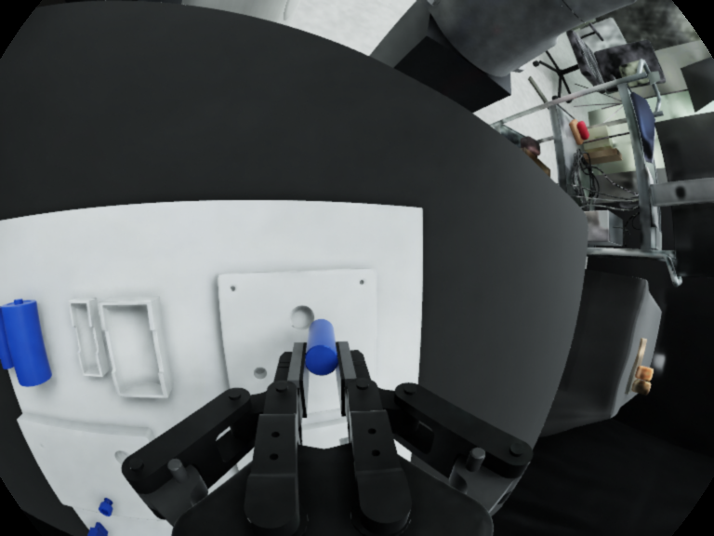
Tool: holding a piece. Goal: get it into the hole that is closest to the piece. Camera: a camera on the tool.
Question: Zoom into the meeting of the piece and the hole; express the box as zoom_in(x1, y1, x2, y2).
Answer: zoom_in(260, 230, 400, 370)
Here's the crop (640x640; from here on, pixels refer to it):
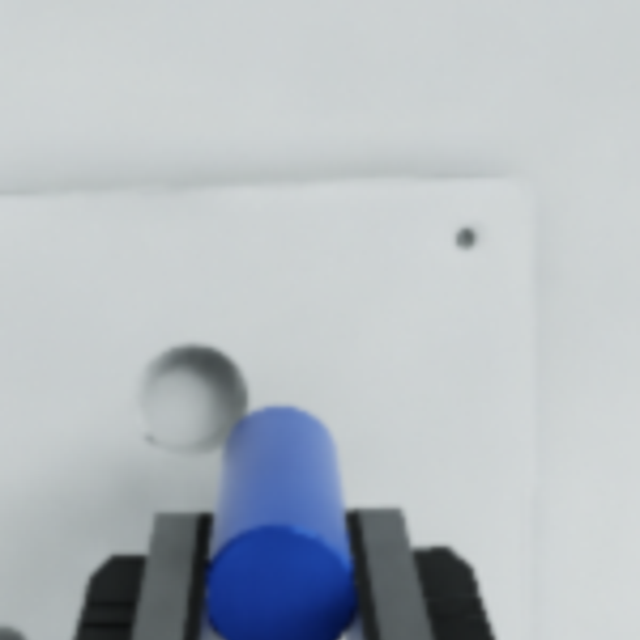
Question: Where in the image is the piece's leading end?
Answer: (280, 460)
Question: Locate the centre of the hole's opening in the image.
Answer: (191, 401)
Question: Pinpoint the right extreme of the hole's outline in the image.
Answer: (247, 397)
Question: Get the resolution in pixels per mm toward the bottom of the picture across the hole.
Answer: 6.5
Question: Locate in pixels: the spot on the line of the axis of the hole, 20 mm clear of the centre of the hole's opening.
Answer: (220, 435)
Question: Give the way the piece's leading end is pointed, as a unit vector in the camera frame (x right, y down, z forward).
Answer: [-0.12, -0.08, 0.99]
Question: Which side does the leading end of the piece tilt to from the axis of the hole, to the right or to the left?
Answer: right
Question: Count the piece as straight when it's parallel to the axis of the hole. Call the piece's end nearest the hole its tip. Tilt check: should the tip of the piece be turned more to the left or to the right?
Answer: left
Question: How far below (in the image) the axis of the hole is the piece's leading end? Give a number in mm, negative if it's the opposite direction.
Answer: 5
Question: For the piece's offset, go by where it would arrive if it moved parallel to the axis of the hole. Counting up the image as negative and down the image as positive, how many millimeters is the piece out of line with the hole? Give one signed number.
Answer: +5 mm
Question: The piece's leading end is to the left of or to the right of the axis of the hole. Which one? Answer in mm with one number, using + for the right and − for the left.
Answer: 9
